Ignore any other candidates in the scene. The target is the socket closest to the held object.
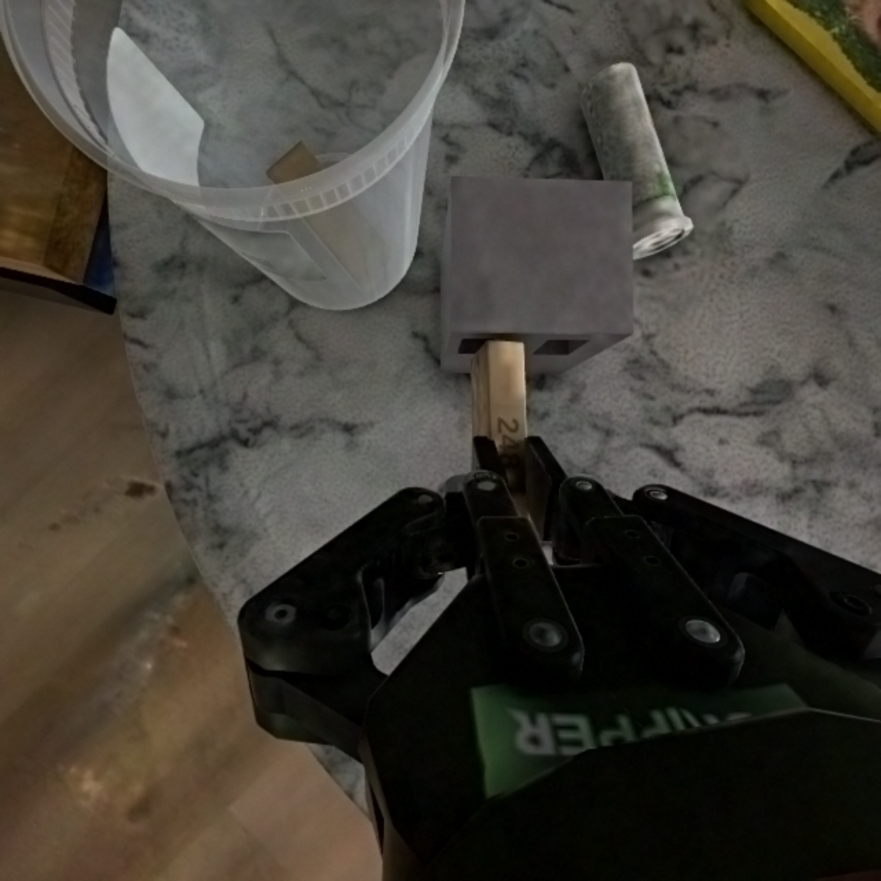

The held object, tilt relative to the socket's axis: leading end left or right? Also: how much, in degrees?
left, 1°

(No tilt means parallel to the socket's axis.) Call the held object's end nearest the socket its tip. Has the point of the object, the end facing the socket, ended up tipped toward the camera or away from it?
Away from it

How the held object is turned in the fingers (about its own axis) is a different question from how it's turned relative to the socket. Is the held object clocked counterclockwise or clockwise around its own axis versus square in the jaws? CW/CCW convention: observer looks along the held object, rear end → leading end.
clockwise

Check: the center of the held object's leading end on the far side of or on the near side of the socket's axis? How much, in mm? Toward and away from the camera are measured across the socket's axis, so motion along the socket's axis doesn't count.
Can't tell exactly from this view: probably between 9.0 mm to the near side and 1.0 mm to the far side. A closer look or another angle would help.

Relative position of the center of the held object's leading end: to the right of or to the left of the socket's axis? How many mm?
right, 6.5 mm

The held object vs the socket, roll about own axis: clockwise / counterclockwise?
clockwise

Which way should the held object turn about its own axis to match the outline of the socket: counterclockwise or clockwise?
counterclockwise

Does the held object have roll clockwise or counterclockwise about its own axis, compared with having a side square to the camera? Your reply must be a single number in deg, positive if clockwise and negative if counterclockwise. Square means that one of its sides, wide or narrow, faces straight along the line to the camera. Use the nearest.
17
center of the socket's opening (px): x=479, y=346
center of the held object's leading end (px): x=495, y=350
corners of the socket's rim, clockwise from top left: x=462, y=338, x=505, y=338, x=493, y=354, x=456, y=353
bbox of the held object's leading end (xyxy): [470, 339, 524, 360]
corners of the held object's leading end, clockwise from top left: x=486, y=339, x=524, y=341, x=503, y=360, x=470, y=358
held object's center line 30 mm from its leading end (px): x=496, y=427
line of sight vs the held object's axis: 73°
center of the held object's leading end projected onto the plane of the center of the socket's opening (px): x=495, y=342
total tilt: 5°
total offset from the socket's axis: 9.9 mm
